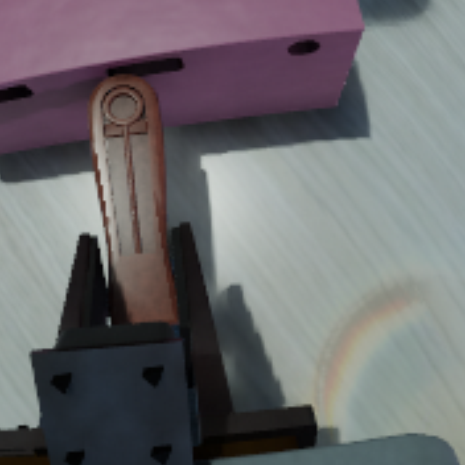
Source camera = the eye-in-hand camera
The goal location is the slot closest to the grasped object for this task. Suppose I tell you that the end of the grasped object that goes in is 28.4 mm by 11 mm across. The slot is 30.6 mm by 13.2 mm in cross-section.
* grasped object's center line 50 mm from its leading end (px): (133, 198)
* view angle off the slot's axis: 65.9°
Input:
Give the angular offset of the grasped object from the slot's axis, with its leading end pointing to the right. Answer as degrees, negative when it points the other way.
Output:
-0.3
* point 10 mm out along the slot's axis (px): (146, 92)
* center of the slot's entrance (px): (144, 69)
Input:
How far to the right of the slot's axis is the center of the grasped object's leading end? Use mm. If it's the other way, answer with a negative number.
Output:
-10
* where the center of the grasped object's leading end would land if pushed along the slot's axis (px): (120, 77)
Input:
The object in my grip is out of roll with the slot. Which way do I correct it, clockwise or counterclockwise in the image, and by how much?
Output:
Counterclockwise, by 6.8°.
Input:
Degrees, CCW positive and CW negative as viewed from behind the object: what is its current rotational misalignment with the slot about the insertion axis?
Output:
-6.8°
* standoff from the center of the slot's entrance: 0 mm
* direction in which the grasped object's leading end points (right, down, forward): [-0.09, -0.99, 0.10]
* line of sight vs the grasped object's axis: 66.1°
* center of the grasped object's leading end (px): (120, 77)
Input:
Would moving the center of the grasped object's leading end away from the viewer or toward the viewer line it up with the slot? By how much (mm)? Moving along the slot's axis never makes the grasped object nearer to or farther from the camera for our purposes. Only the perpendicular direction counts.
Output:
Can't tell exactly from this view: somewhere between 11 mm toward and 0 mm. I'd look again from closer, or from another side.
